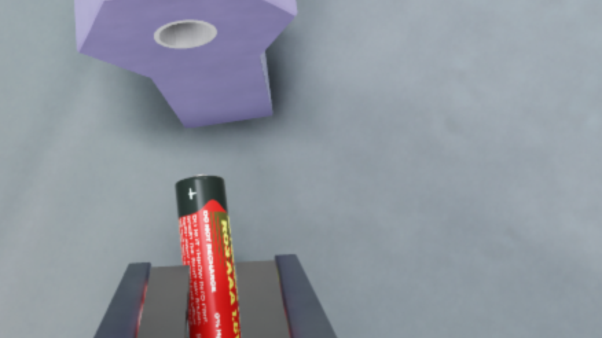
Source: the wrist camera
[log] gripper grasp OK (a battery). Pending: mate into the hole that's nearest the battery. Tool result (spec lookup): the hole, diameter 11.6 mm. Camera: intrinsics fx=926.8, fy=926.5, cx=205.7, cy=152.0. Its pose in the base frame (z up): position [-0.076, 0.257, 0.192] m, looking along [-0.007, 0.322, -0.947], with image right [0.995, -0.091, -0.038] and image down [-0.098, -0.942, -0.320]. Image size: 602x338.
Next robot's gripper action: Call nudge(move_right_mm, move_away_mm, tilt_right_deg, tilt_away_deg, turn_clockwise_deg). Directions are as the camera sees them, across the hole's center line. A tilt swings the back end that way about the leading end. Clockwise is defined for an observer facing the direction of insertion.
nudge(-0.1, 0.4, -1, -5, 0)
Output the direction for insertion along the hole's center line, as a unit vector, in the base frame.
[0.00, 1.00, 0.00]
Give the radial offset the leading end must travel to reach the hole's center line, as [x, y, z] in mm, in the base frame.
[-0.1, 0.0, -0.4]
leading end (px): (199, 176)
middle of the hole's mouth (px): (185, 34)
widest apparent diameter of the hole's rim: 53 px
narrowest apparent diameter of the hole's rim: 24 px
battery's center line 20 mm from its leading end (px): (209, 273)
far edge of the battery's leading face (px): (199, 181)
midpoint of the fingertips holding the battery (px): (215, 315)
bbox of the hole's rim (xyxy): [158, 22, 212, 46]
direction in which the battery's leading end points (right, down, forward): [-0.10, -0.97, 0.24]
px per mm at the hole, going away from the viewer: 2.1
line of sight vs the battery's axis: 78 deg
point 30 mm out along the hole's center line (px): (197, 166)
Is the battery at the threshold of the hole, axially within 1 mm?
no
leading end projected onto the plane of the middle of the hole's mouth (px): (185, 33)
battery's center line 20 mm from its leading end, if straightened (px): (207, 272)
